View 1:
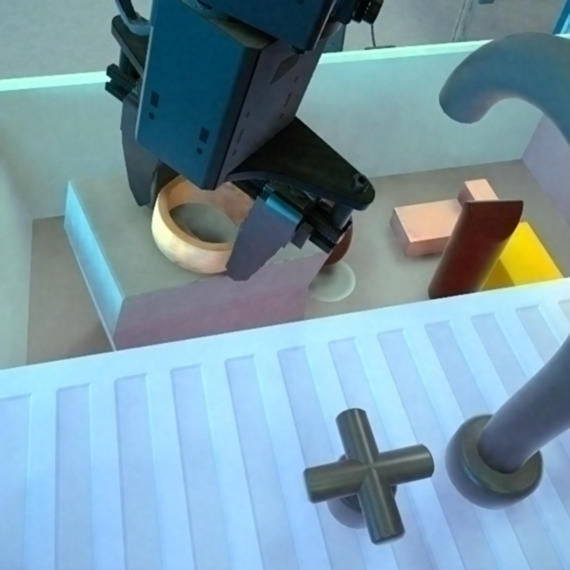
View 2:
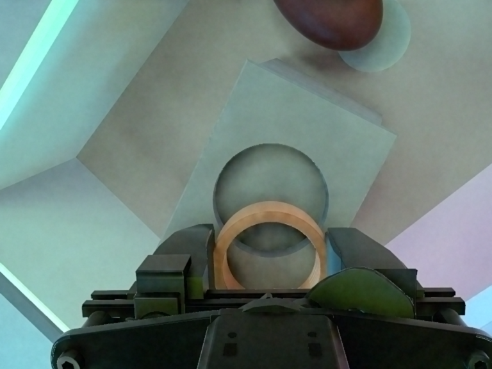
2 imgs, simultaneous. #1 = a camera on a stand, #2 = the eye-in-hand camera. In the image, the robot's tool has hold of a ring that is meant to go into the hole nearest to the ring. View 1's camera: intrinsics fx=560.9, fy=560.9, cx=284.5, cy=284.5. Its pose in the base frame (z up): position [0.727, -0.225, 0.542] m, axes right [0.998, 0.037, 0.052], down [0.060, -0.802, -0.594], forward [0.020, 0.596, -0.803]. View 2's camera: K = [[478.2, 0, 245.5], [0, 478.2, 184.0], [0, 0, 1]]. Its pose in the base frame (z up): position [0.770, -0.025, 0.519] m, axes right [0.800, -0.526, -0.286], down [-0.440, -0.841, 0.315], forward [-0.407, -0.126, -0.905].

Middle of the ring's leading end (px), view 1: [201, 233]
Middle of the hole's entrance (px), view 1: [226, 214]
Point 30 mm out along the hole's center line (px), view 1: [248, 163]
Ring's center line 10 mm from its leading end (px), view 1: [206, 217]
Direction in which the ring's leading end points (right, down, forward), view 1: [-0.33, 0.54, 0.77]
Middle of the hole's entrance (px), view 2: [270, 201]
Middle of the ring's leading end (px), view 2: [270, 254]
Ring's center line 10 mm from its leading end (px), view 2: [271, 264]
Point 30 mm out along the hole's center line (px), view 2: [271, 218]
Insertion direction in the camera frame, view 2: [0.04, -0.14, 0.99]
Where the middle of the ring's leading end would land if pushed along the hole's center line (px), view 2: [270, 253]
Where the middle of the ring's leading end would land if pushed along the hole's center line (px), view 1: [200, 235]
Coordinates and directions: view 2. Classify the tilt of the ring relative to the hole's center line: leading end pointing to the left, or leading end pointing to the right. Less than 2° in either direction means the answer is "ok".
ok
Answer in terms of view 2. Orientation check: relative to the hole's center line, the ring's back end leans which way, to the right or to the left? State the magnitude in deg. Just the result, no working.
0°
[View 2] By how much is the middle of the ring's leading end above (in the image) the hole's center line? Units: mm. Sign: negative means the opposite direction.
-19
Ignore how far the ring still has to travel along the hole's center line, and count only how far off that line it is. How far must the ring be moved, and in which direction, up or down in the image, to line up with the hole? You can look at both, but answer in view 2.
19 mm up
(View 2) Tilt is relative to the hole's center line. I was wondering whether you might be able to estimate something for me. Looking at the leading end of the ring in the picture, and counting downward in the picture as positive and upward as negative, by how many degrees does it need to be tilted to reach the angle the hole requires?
+3°
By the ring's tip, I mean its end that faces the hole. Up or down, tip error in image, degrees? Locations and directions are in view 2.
Up 3°
